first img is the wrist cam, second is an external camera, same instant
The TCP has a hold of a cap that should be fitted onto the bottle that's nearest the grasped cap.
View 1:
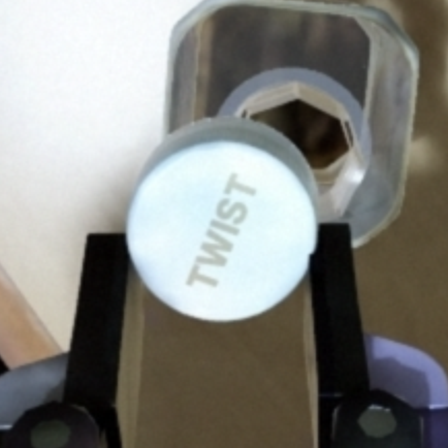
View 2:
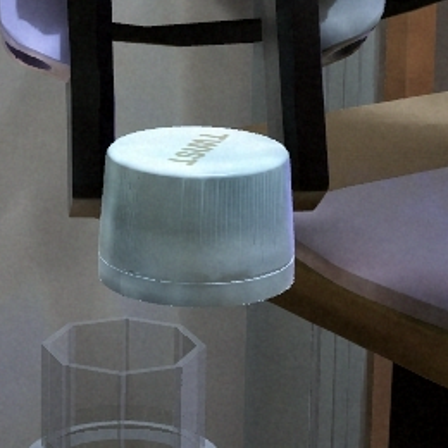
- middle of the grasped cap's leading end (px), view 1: [226, 205]
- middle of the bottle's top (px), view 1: [293, 163]
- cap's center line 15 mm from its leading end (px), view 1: [222, 225]
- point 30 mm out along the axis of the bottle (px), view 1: [298, 195]
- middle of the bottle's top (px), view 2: [124, 344]
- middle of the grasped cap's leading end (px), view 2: [196, 274]
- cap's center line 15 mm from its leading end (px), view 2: [198, 187]
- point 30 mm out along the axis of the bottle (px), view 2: [126, 168]
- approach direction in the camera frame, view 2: [-0.01, 0.97, 0.26]
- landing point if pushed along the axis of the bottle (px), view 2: [195, 331]
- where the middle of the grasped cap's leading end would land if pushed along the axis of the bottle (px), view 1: [228, 194]
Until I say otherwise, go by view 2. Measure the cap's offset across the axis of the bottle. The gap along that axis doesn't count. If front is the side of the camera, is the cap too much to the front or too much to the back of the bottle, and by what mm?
Too much to the back, 6.5 mm.
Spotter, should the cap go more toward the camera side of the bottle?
Yes
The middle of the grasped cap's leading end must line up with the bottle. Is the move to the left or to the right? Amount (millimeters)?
11.6 mm left
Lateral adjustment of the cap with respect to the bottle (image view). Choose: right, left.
Left
